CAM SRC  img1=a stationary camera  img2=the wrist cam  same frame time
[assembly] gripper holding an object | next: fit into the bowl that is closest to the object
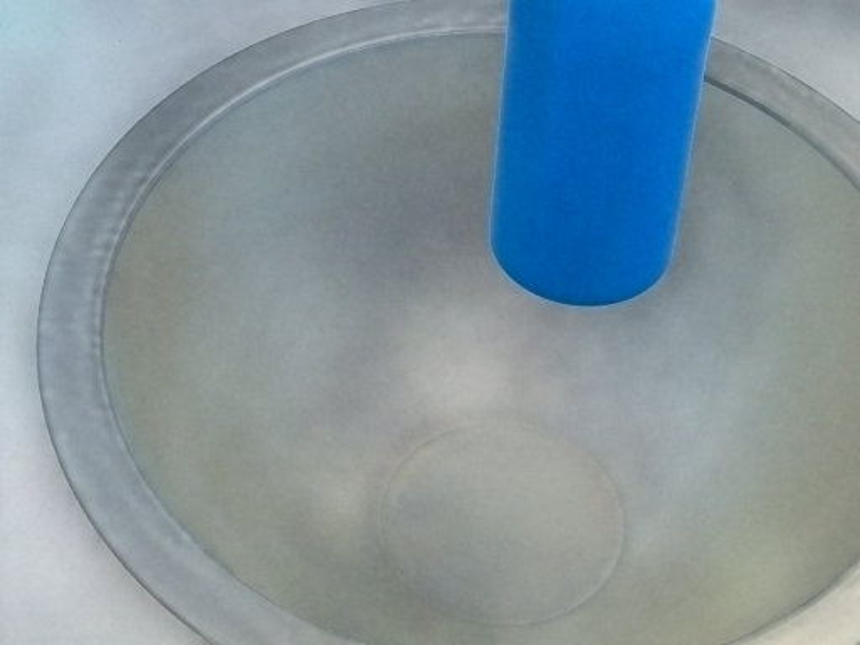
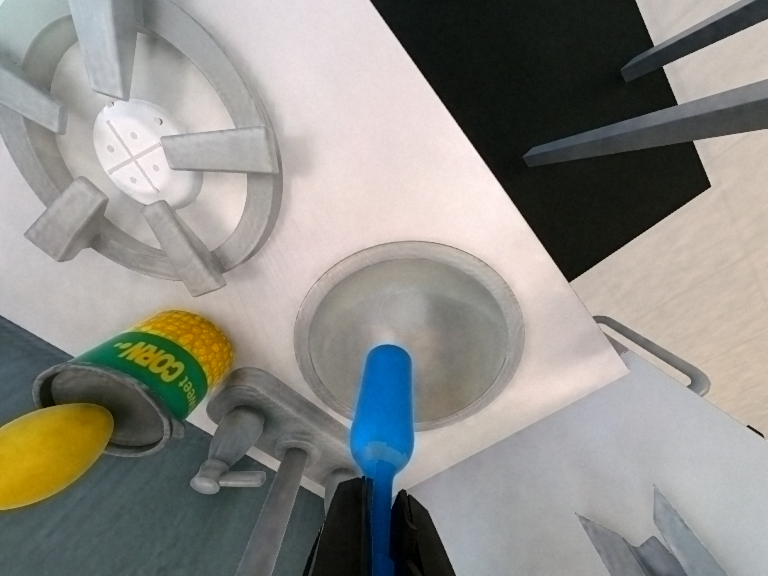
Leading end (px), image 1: [579, 249]
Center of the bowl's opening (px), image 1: [520, 312]
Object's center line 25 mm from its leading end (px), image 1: [594, 137]
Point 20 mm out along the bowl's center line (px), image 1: [530, 233]
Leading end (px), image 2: [389, 360]
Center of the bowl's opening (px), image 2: [407, 355]
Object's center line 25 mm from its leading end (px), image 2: [386, 390]
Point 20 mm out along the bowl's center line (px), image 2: [409, 375]
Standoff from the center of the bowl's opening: 6.7 mm
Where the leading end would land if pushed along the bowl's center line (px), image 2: [389, 354]
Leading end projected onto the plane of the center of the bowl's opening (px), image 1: [575, 275]
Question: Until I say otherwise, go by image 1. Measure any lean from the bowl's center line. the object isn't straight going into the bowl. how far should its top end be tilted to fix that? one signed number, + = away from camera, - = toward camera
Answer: -5°
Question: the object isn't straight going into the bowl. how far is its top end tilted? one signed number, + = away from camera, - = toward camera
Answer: +5°
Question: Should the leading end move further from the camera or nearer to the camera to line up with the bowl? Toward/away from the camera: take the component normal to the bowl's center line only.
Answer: Nearer
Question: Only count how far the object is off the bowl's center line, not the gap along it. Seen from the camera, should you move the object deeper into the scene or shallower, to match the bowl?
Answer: Shallower
